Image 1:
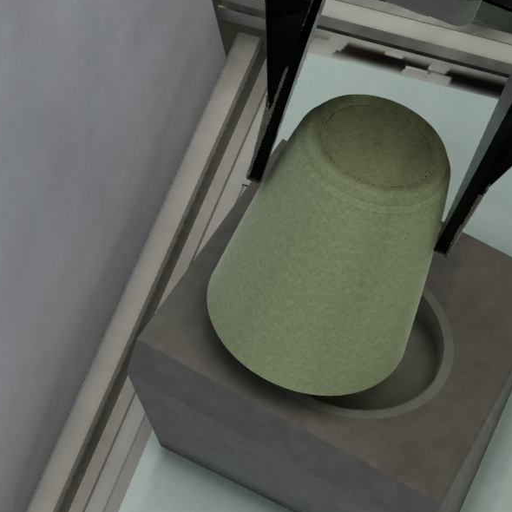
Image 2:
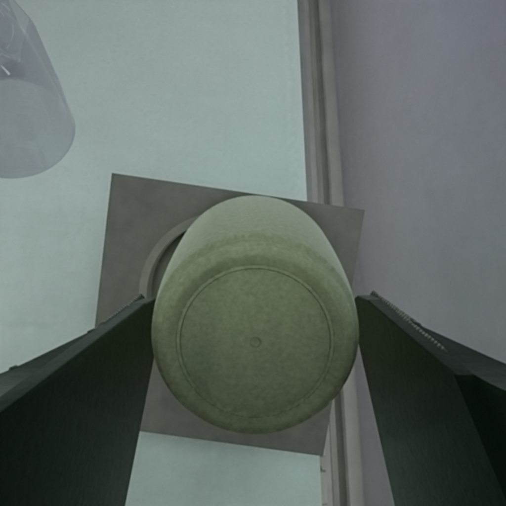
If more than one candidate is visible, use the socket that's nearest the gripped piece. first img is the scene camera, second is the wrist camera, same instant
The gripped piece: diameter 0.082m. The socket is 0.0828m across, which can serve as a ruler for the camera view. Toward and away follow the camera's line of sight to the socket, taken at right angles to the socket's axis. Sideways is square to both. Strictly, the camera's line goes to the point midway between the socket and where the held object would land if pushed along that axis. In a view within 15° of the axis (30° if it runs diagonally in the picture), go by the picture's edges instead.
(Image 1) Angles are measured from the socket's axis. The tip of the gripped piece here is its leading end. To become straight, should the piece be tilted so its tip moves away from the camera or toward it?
It should be tilted so its tip moves away from the camera.
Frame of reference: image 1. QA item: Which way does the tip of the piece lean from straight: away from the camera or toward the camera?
The tip leans 2° toward the camera.
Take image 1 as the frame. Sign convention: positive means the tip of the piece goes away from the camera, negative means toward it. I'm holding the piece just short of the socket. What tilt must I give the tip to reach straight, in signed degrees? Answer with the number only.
2
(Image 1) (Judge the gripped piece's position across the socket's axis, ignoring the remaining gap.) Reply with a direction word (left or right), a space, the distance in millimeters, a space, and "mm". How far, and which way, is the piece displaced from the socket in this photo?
left 16.0 mm
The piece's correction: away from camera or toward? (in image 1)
Away from the camera.
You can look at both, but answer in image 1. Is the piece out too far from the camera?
No
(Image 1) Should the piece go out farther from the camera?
Yes
